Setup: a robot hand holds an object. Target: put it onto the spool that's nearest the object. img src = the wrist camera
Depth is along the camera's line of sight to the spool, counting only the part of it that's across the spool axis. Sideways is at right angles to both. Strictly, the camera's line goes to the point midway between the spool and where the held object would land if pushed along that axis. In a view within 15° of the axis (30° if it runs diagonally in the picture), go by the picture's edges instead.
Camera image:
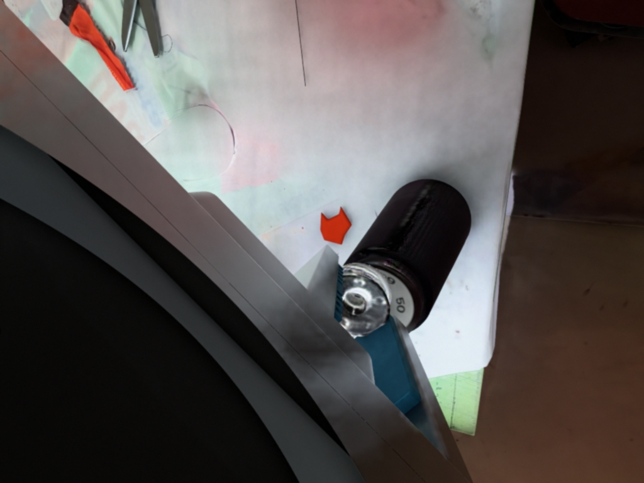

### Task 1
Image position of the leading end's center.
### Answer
(359, 291)

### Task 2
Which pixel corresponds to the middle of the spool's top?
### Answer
(376, 303)

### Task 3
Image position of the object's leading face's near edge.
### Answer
(375, 267)

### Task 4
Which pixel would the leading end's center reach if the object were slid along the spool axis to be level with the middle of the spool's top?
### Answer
(371, 276)

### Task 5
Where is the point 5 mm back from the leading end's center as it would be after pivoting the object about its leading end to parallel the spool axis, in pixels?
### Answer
(354, 297)

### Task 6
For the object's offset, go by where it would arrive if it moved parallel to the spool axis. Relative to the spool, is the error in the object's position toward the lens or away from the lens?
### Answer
Toward the lens

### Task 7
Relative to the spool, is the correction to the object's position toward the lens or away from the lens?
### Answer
Away from the lens

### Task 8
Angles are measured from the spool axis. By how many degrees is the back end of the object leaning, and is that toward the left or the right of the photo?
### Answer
8°, toward the right.

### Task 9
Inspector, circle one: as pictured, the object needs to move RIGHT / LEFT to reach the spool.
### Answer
Right

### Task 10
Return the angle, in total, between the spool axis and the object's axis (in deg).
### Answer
8°
